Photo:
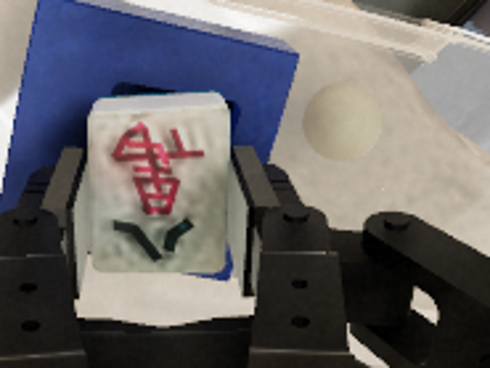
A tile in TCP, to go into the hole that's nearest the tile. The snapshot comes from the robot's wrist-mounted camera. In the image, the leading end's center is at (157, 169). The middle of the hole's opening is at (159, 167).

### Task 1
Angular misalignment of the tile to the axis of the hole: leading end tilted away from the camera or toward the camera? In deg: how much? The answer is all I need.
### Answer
3° away

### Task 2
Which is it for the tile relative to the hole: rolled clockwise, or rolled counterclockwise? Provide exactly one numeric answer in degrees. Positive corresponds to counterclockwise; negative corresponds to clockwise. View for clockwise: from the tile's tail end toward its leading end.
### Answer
14

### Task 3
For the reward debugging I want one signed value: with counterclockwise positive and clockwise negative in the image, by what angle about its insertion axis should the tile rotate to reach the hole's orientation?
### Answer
-14°

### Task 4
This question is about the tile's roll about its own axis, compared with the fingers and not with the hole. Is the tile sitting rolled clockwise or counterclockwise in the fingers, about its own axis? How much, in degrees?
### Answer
0°

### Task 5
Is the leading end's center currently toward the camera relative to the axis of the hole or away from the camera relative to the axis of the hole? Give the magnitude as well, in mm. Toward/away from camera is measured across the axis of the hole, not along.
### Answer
0.0 mm

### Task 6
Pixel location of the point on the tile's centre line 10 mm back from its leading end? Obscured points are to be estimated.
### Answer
(158, 182)

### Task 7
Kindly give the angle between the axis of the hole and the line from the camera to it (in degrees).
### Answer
22

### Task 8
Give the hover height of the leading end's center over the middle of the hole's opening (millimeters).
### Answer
1.8

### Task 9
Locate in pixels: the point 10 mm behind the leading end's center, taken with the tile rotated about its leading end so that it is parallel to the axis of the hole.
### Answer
(158, 184)

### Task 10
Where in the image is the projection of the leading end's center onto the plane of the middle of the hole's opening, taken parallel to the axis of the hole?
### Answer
(157, 167)
